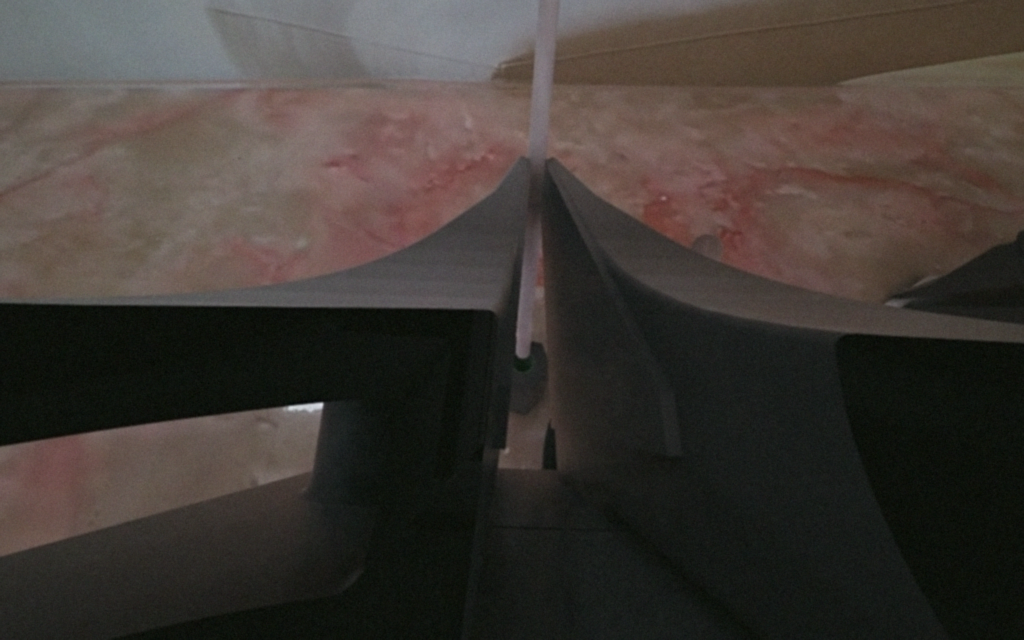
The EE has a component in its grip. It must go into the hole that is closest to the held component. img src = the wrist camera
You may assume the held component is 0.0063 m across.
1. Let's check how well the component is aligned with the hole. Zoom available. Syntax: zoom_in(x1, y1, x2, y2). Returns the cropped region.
zoom_in(480, 300, 580, 400)
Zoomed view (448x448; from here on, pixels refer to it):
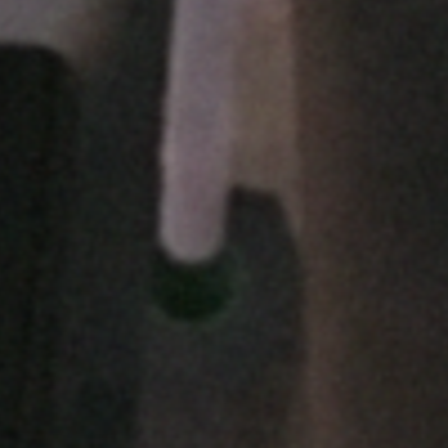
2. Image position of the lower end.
(190, 248)
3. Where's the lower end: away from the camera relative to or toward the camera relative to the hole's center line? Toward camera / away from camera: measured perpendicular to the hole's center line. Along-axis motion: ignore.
toward
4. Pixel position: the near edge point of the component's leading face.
(188, 270)
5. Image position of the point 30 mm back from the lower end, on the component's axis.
(205, 58)
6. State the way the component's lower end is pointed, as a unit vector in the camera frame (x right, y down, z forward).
[-0.02, 0.64, 0.77]
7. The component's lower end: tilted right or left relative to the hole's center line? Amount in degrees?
right, 1.5°
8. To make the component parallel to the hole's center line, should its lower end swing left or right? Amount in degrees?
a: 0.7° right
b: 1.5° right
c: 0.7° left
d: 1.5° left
d
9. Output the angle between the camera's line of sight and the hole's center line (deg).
24.0°
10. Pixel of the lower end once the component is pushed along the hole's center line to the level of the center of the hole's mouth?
(185, 292)
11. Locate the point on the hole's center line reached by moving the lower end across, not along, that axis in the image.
(195, 233)
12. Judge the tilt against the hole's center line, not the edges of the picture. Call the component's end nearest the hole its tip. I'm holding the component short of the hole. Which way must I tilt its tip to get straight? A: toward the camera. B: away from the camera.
B
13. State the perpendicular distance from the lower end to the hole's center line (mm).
1.8 mm
